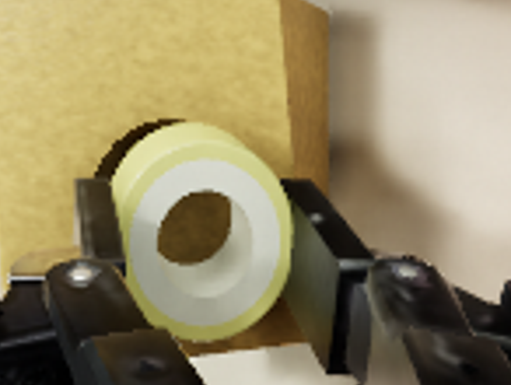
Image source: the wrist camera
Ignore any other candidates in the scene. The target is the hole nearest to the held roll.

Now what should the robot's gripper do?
Tilt the held roll's tail end 8° up in the image, pivoting on its leading end. Move the held roll 2.4 mm left and 1.6 mm down in the image. Then push it straight in.
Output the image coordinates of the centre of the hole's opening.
(172, 219)
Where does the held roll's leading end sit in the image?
(188, 216)
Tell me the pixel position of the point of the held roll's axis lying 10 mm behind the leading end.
(197, 234)
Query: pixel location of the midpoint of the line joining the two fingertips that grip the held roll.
(187, 224)
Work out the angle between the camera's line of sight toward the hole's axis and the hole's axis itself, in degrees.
16
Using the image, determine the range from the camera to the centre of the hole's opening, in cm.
17.9 cm
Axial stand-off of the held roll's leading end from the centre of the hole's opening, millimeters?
Can't tell exactly at this size: probably 0 to 12 mm. A closer look would settle it.
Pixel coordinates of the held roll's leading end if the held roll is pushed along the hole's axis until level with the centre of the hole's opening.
(183, 211)
